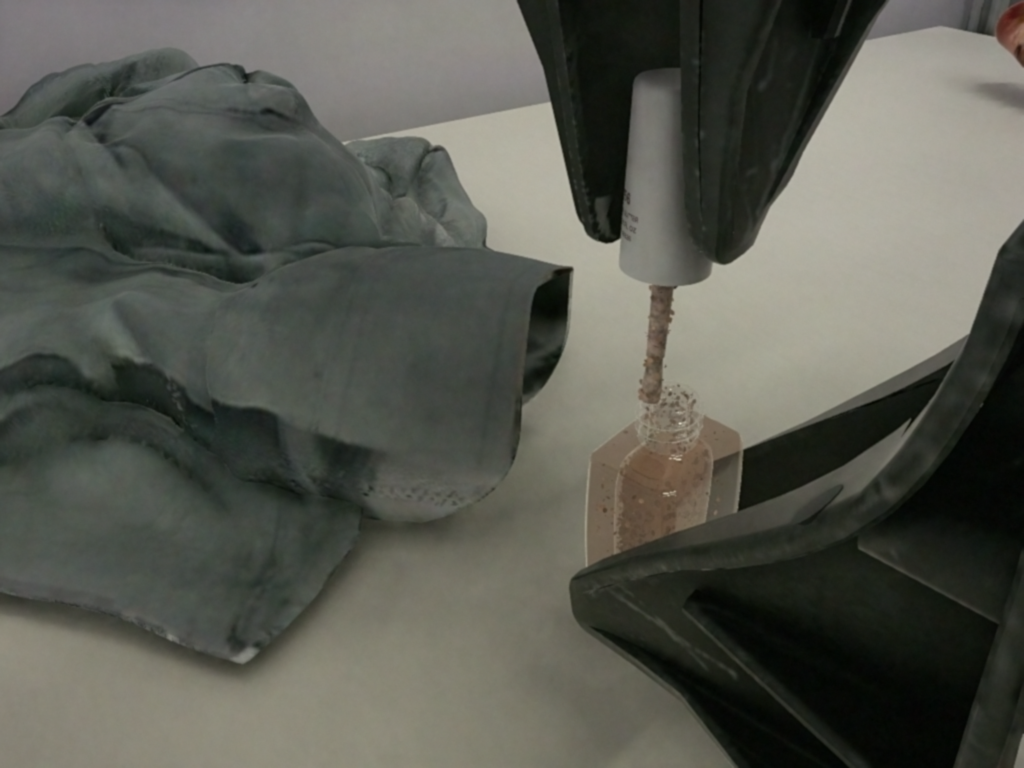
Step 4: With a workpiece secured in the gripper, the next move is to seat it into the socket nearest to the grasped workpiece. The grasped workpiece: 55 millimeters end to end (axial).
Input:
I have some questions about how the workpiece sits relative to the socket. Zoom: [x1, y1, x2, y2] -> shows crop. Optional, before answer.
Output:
[540, 260, 760, 480]
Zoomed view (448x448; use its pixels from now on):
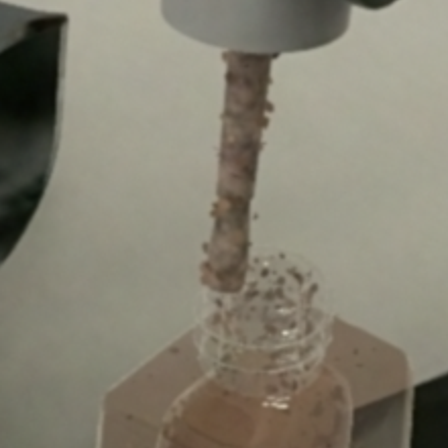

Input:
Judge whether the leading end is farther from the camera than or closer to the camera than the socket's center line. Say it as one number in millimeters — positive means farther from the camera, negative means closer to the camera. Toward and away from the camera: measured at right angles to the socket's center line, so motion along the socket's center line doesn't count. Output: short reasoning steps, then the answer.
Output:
Leading end at [221, 290], socket at [266, 276]
Gap along the axis ≈ 1.0 mm
Pushed straight in, it lands at [220, 299]
Its miss has a component of 25.7 px closer to the camera
Scale that way ≈ 6.47 px/mm
Offset = 25.7 / 6.47 = 4.0 mm
=> -4.0

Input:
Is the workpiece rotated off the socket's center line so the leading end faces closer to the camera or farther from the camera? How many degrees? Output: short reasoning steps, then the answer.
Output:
Leading end at [221, 290]
20 mm back along its center line: [244, 75]
If it were straight, that would be at [232, 79]
The difference has a component of 5.6 px farther from the camera
At about 5.84 px/mm, that's 5.6 / 5.84 = 1.0 mm
Its upper end leans asin(1.0 / 20) = 3° that way, so its leading end points closer to the camera
=> 3° closer

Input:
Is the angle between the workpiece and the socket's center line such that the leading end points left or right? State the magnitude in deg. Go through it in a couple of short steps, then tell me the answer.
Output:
Leading end at [221, 290]
20 mm back along its center line: [244, 75]
If it were straight, that would be at [232, 79]
The difference has a component of 11.4 px right
At about 12.78 px/mm, that's 11.4 / 12.78 = 0.9 mm
Its upper end leans asin(0.9 / 20) = 3° that way, so its leading end points left
=> 3° left
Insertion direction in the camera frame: [0.04, 0.84, 0.54]
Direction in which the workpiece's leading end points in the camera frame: [-0.02, 0.86, 0.51]
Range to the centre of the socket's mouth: 16.4 cm
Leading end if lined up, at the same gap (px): [267, 267]
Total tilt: 4°
